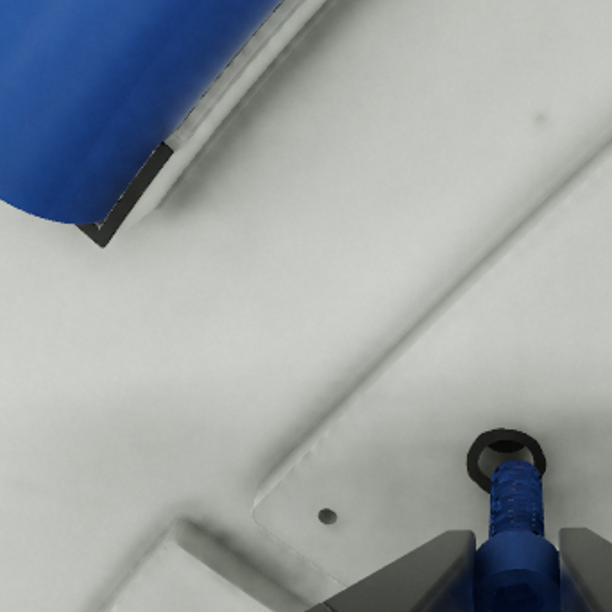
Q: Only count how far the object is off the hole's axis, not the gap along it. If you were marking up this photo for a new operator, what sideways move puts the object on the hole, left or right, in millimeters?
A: Left, 2 mm
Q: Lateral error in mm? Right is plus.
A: 2 mm
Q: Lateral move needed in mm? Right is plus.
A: -2 mm
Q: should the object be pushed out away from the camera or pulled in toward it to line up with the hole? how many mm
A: pulled in toward the camera, 2 mm
